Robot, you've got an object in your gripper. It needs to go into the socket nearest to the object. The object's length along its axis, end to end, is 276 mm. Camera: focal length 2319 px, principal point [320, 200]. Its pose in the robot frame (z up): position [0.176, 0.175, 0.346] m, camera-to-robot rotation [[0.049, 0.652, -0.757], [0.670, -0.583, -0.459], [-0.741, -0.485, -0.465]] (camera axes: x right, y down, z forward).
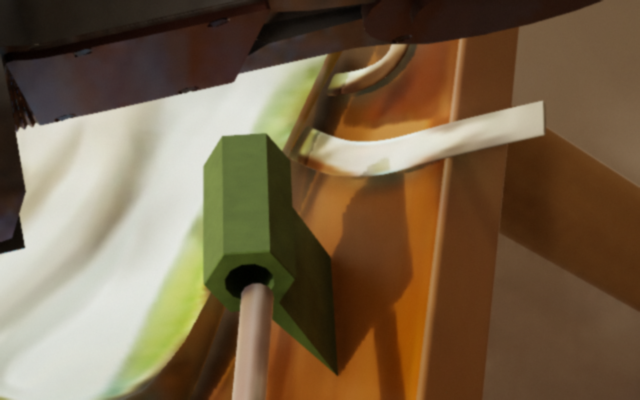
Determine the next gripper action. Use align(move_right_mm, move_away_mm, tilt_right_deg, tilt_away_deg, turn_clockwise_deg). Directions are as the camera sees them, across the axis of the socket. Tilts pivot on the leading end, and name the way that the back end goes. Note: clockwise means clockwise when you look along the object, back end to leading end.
align(-2.2, -0.7, 4, 4, 0)

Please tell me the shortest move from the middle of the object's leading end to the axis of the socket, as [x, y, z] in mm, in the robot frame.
[0.0, -0.9, 2.1]

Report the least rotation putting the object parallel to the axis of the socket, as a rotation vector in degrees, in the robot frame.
[0, 6, 0]

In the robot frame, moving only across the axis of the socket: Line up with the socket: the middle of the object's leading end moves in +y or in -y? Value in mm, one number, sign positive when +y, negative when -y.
-0.9
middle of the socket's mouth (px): [249, 282]
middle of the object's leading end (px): [257, 294]
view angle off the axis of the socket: 43°
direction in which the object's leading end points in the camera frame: [0.04, -0.61, 0.79]
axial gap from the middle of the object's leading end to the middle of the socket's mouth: 4.3 mm
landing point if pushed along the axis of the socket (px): [257, 284]
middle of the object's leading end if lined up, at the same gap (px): [249, 292]
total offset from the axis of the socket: 2.3 mm
